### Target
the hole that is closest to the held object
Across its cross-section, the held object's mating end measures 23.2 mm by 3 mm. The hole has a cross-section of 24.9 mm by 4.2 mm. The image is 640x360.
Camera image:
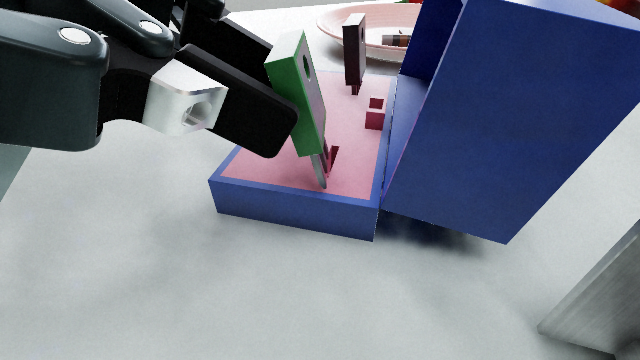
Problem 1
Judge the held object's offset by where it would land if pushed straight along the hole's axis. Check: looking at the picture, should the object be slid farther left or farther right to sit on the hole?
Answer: Farther right
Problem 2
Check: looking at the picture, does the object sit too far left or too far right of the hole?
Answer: Too far left
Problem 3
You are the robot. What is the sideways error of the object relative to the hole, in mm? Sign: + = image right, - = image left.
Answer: -2 mm
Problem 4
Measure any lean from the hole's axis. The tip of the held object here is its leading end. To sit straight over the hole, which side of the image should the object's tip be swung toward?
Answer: Left
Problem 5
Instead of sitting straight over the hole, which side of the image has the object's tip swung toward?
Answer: Right
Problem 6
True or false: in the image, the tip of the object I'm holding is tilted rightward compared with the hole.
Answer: True
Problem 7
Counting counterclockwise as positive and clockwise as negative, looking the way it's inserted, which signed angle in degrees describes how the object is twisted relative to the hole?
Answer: 10.3°
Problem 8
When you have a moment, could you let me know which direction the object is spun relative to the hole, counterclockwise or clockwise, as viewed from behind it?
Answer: Counterclockwise
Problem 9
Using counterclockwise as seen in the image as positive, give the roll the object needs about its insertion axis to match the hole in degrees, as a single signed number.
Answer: -10.3
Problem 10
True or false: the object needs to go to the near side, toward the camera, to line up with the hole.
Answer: False
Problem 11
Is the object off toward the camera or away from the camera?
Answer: toward the camera
